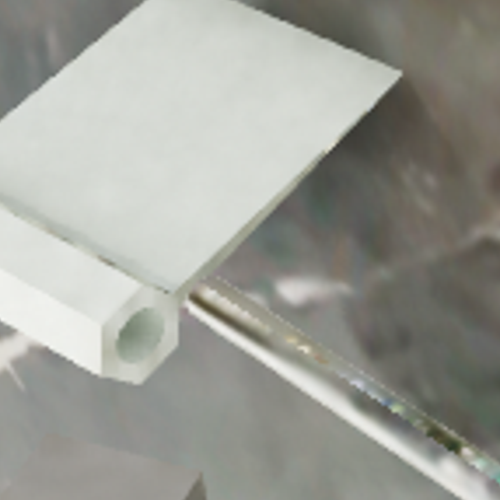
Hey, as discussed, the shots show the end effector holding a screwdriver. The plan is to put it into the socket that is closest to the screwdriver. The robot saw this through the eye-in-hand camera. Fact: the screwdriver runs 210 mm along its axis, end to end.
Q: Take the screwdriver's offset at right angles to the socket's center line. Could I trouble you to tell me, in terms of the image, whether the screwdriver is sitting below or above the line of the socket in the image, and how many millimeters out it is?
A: Above, 7.6 mm
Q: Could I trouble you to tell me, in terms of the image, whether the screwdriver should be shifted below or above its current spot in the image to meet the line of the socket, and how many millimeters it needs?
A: Below, 7.6 mm
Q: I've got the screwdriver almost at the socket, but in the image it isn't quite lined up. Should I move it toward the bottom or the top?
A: bottom
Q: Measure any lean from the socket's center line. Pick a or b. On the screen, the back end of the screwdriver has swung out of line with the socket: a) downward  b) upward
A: a
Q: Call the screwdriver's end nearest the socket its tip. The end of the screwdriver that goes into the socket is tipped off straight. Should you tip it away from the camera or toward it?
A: away
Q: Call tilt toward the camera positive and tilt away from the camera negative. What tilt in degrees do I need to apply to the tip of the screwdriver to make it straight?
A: -3.5°
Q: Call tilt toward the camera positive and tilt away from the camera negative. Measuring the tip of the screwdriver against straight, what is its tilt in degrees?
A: +3.5°
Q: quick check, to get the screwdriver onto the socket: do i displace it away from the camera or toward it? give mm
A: toward the camera, 2.9 mm
